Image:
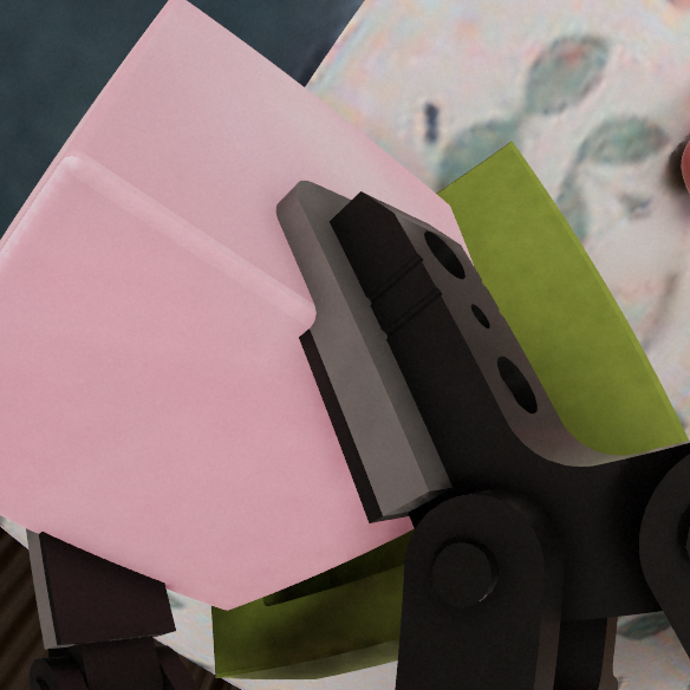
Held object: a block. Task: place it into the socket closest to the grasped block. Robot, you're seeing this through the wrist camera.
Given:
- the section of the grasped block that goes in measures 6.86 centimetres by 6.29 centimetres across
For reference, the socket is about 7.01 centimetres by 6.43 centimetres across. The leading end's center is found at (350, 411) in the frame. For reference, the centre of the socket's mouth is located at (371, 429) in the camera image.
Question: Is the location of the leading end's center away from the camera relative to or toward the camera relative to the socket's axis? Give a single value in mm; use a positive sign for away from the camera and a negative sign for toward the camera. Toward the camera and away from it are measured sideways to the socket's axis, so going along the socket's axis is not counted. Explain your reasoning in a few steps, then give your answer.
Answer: Leading end at (350, 411), socket at (371, 429)
Gap along the axis ≈ 20.4 mm
Pushed straight in, it lands at (400, 440)
Its miss has a component of 29.7 px toward the camera
Scale that way ≈ 3.69 px/mm
Offset = 29.7 / 3.69 = 8.0 mm
Answer: -8.0

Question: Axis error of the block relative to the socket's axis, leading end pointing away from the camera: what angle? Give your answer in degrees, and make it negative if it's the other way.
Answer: -17
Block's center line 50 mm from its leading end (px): (125, 279)
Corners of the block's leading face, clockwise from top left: (248, 380), (452, 204), (542, 460), (227, 613)
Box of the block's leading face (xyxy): [227, 204, 542, 613]
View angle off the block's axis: 55°
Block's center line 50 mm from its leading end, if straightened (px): (157, 293)
